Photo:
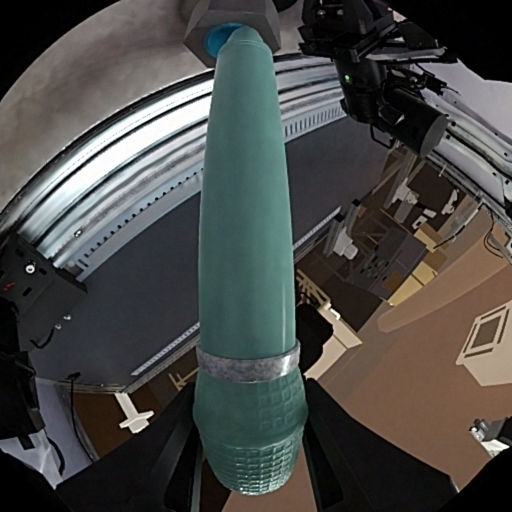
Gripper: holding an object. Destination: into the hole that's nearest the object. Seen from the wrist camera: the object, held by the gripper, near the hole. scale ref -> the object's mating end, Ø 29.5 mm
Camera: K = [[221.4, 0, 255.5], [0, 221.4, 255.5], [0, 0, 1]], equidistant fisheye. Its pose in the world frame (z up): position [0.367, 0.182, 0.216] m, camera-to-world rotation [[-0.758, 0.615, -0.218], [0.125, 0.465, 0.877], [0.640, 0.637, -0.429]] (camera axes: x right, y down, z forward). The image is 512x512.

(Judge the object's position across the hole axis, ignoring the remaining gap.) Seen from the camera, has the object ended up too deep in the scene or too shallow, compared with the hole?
Too shallow

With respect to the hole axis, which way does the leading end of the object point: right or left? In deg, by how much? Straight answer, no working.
0 degrees

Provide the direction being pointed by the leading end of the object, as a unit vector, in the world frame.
[-0.61, -0.40, -0.68]

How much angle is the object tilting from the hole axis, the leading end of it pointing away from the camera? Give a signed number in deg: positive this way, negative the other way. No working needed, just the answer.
9

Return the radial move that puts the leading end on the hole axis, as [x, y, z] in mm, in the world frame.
[4.5, 5.7, -9.5]
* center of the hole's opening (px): (232, 43)
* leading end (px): (245, 36)
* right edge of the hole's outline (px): (256, 44)
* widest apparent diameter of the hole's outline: 49 px
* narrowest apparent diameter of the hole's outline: 32 px
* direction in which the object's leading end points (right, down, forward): [-0.02, -1.00, 0.08]
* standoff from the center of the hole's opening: 3.0 mm
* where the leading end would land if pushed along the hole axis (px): (245, 34)
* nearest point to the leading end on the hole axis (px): (231, 46)
